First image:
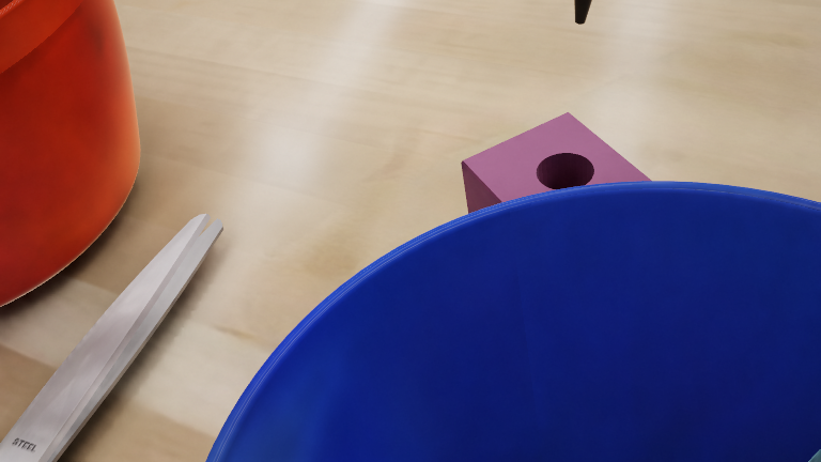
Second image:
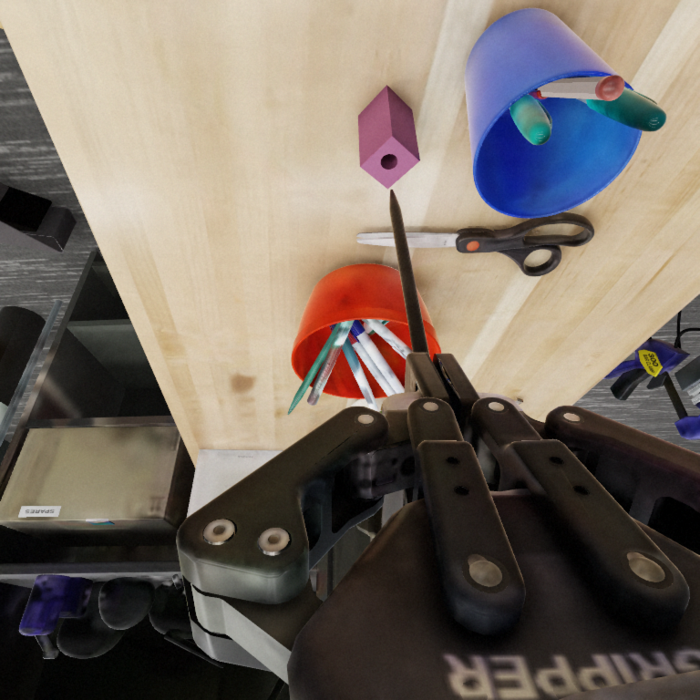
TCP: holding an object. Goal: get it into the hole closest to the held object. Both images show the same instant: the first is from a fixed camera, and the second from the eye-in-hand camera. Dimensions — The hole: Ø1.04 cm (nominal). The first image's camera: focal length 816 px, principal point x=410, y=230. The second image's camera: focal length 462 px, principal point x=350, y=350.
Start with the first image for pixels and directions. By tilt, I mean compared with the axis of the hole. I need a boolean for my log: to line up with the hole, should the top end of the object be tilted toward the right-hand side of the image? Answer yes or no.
no

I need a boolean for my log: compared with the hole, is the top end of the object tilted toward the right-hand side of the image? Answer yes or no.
yes

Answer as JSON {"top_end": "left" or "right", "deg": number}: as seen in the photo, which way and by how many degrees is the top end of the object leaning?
{"top_end": "right", "deg": 7}

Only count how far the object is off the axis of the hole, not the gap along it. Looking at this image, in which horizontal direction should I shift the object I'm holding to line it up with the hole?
To the left.

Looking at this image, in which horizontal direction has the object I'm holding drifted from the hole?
To the right.

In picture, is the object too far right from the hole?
Yes
